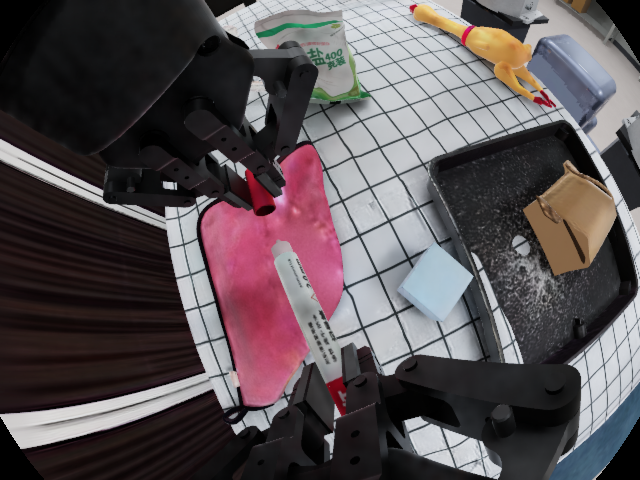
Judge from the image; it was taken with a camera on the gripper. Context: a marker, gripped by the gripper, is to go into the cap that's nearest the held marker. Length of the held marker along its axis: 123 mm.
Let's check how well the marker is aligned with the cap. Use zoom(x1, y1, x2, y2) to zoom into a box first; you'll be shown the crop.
zoom(180, 180, 350, 350)
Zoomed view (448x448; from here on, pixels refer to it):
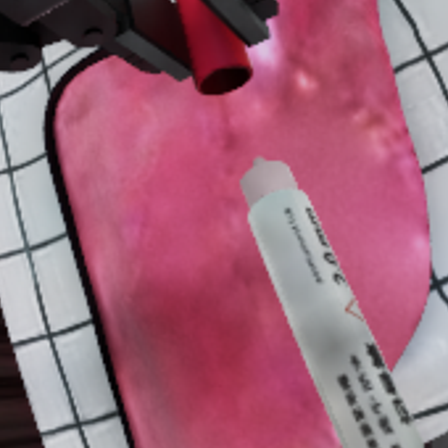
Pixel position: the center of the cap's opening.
(224, 81)
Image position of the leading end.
(257, 158)
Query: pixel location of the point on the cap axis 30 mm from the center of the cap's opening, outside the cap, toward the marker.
(257, 183)
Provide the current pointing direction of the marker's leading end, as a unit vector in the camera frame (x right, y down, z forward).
[-0.40, -0.75, 0.53]
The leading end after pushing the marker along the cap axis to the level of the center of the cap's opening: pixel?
(229, 72)
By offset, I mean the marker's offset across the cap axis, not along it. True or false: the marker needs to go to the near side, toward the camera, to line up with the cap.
False
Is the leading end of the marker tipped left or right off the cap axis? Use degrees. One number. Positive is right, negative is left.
-3
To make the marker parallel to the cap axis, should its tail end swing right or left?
Left
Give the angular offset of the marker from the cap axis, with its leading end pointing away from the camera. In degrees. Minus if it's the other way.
17
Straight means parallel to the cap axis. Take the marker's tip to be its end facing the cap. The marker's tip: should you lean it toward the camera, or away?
toward
